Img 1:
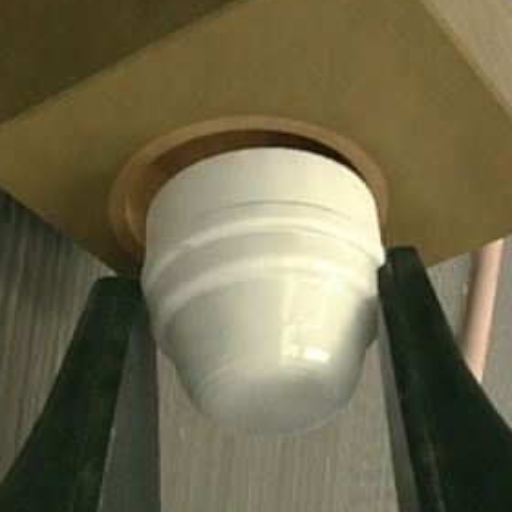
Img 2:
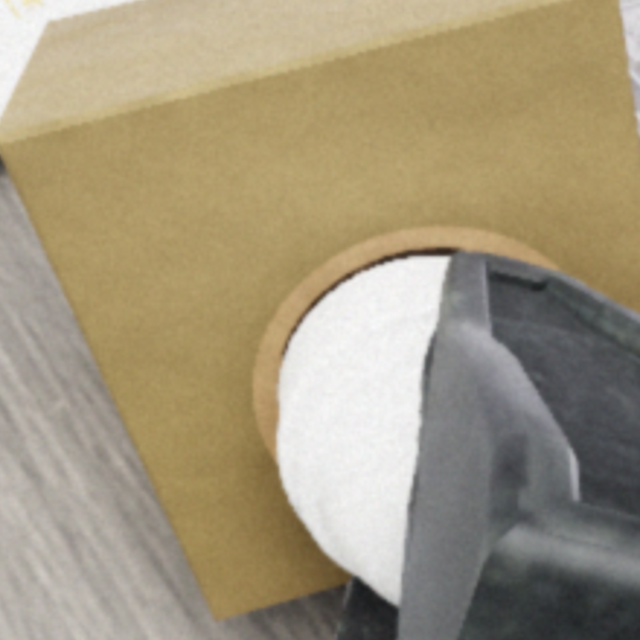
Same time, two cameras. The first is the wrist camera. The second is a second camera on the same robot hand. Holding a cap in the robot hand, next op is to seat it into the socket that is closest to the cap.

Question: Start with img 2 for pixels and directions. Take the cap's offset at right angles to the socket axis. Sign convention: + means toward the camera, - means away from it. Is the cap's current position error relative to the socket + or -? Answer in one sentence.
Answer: The error is +.
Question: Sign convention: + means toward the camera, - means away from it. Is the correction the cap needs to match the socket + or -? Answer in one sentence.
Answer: The correction is -.
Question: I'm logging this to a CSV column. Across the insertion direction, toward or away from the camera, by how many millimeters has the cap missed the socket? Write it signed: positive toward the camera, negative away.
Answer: 2.6
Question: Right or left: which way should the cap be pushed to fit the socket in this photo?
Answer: It should be pushed to the right.
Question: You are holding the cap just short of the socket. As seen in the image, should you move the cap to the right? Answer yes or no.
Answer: Yes
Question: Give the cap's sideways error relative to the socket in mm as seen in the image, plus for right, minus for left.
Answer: -0.7 mm
